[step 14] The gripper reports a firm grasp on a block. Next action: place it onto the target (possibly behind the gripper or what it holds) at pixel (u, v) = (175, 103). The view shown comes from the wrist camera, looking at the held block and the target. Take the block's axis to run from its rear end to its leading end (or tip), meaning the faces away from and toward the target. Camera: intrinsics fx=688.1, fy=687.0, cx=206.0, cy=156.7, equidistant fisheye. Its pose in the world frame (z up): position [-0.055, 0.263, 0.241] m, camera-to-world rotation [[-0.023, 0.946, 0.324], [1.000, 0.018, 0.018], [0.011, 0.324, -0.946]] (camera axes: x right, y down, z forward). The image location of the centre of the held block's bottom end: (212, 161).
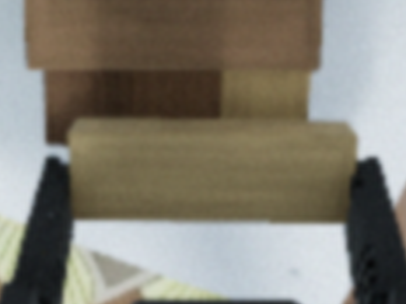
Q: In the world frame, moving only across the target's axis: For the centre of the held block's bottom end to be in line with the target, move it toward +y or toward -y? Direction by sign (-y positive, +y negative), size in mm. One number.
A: +9.3
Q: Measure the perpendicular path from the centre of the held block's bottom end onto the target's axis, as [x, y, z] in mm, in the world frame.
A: [-13.7, -9.3, 0.0]
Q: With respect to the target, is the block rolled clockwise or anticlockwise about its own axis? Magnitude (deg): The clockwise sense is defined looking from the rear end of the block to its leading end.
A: anticlockwise, 1 degree
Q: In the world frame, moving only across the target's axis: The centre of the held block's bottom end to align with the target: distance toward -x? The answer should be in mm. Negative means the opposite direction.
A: +13.7
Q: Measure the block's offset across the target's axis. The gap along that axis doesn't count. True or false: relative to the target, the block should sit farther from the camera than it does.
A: False
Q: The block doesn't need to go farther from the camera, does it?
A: No, it doesn't.
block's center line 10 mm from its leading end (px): (212, 175)
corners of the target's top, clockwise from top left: (129, 57), (223, 58), (220, 149), (130, 147)
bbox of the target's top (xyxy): [129, 57, 223, 149]
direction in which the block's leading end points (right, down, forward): [0.00, -0.33, 0.95]
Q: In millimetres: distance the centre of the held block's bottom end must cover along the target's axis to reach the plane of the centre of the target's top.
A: Unclear from nearly end-on: roughly 0 to 6 mm. A side view would settle it.
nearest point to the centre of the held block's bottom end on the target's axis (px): (175, 106)
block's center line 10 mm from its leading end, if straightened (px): (213, 175)
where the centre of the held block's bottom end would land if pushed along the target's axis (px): (212, 157)
